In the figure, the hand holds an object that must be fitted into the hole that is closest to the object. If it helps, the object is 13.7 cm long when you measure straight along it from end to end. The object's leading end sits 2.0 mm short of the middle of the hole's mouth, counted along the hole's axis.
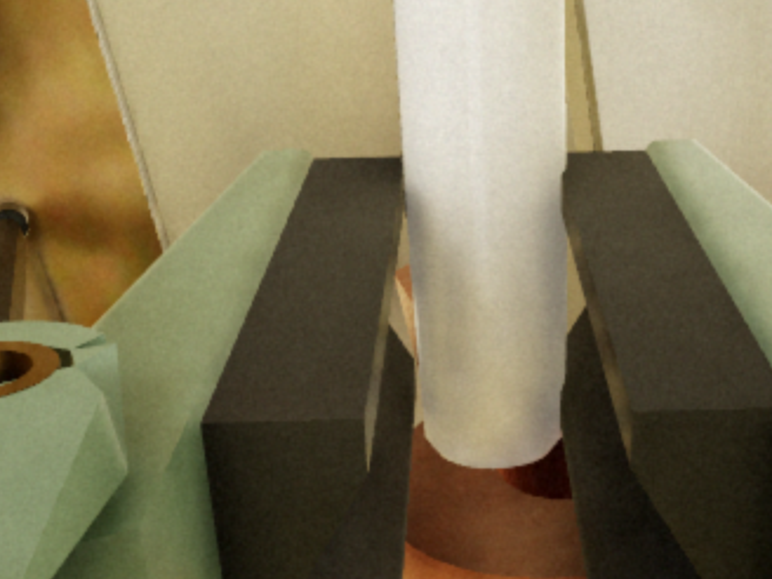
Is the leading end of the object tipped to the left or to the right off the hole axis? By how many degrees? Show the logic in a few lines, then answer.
Leading end at (495, 445)
30 mm back along its center line: (482, 90)
If it were straight, that would be at (416, 105)
The difference has a component of 66.4 px to the right
At about 13.06 px/mm, that's 66.4 / 13.06 = 5.1 mm
Its tail end leans asin(5.1 / 30) = 10° that way, so its leading end points to the left
Answer: Left, 10°

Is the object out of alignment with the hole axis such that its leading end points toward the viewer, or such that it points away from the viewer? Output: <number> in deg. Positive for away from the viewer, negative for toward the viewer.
-5

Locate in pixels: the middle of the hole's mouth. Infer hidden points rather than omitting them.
(594, 445)

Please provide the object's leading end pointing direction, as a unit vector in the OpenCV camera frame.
[0.04, 0.92, 0.39]

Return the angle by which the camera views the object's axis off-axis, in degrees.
66°

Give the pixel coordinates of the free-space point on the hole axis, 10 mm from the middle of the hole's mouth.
(574, 342)

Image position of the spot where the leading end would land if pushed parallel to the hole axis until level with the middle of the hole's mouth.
(499, 464)
